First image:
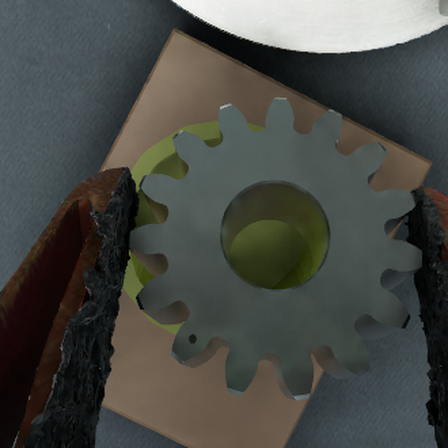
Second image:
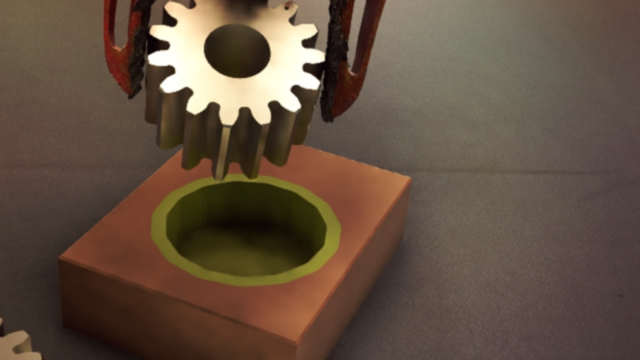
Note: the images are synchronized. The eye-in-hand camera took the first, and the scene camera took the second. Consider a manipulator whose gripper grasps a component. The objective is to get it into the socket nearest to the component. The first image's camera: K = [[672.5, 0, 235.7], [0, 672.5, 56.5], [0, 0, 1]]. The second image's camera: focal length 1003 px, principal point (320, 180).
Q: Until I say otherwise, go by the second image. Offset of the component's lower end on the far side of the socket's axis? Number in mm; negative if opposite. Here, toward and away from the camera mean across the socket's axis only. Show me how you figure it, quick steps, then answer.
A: The second image: leading end at (227, 109), socket at (246, 225)
The first image: leading end at (270, 263), socket at (224, 233)
Let g be the gap along the axis, d the offset away from the second image's camera, and s the offset to the right in the second image
s ≈ -6.5 mm
In the second image it looks 29.3 mm out along the axis: 0.81 g + 0.59 d + 0.01 s = 29.3
In the first image it looks 5.9 mm out along the axis: 0.28 g + 0.95 d - 0.13 s = 5.9
Solving: g = 41.2 mm, d = -6.8 mm
Final answer: -6.8
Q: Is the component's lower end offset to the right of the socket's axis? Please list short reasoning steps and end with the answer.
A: Leading end at (227, 109), socket at (246, 225)
Gap along the axis ≈ 40.9 mm
Pushed straight in, it lands at (222, 238)
Its miss has a component of 23.4 px to the left
Scale that way ≈ 3.58 px/mm
Offset = 23.4 / 3.58 = 6.5 mm
Final answer: No
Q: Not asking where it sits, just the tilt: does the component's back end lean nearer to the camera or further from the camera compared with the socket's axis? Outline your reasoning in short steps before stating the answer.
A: If it were straight, the component would be seen about 61° from end-on
It's seen about 33° from end-on
Its back end leans 61 - 33 = 28° nearer to the camera, so its leading end points further from the camera
Final answer: Nearer
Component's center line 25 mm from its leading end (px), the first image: (275, 234)
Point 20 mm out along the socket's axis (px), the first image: (227, 260)
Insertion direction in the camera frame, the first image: [-0.05, -0.02, 1.00]
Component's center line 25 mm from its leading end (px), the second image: (237, 51)
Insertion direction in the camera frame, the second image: [-0.09, 0.83, 0.54]
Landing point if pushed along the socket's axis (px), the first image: (253, 206)
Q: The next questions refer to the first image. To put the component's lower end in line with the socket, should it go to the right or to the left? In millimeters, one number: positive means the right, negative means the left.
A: -7.8
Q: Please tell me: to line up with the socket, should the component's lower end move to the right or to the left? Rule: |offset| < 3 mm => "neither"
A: Left
